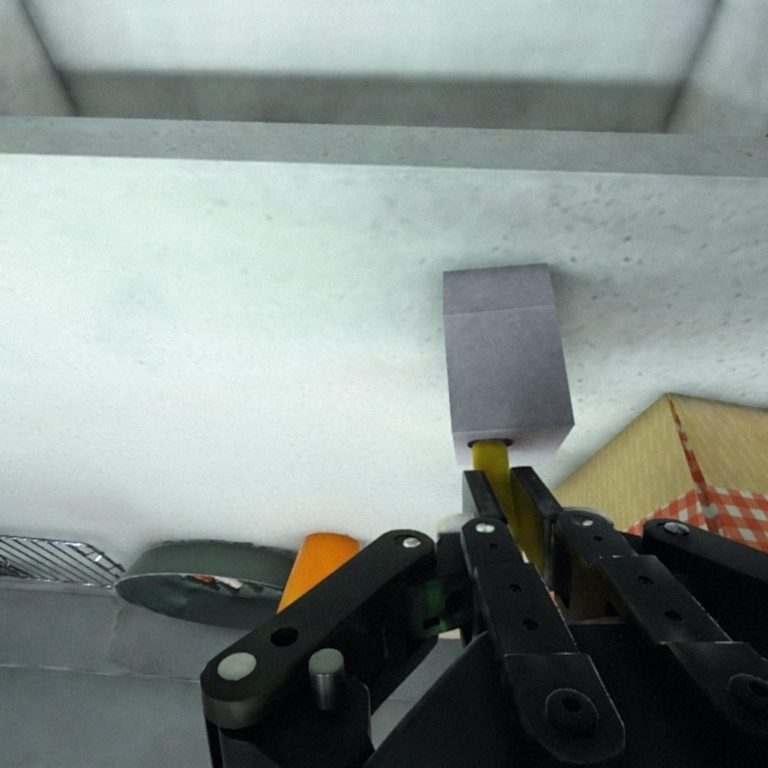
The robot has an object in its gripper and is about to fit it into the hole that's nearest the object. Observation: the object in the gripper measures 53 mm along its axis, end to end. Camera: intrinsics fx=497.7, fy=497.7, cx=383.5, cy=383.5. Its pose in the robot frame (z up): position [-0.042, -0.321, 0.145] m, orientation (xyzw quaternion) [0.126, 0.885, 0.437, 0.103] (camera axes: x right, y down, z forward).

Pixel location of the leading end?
(489, 443)
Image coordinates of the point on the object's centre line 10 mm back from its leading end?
(491, 470)
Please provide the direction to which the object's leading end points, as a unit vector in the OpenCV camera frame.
[0.01, -0.88, 0.48]
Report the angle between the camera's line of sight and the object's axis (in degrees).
69
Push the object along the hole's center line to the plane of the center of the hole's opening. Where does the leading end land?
(488, 442)
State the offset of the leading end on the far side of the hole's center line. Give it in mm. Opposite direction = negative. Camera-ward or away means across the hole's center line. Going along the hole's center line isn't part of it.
-2.1
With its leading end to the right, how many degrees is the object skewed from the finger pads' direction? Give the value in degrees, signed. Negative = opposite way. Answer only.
2
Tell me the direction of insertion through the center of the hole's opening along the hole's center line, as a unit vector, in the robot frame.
[0.00, -0.29, -0.96]
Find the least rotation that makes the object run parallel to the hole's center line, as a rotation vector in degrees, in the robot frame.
[-8, 1, 0]
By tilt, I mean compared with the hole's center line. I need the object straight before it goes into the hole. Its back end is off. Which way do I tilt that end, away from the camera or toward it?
Away from the camera.
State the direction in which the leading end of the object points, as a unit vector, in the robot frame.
[0.01, -0.16, -0.99]
